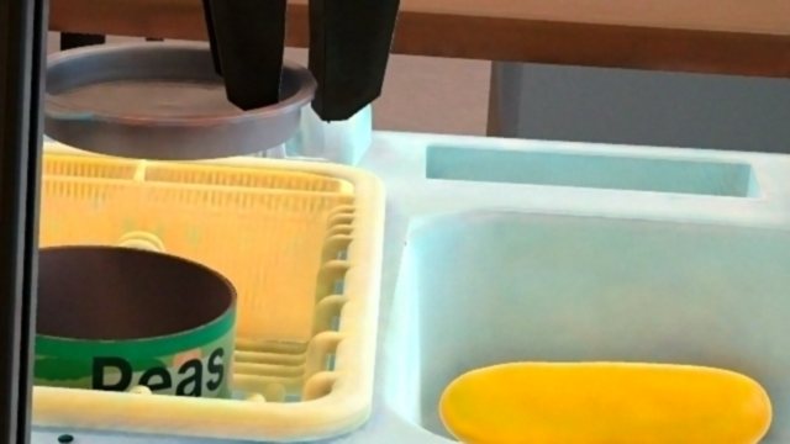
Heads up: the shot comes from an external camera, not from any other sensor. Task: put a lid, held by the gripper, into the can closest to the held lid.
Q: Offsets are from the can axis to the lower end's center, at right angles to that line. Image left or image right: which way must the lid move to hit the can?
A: Image left
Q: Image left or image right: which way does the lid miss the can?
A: Image right
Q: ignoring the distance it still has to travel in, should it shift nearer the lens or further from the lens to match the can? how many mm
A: further from the lens, 2.1 mm
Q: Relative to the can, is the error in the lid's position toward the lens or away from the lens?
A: Toward the lens
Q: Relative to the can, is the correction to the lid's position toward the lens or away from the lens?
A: Away from the lens
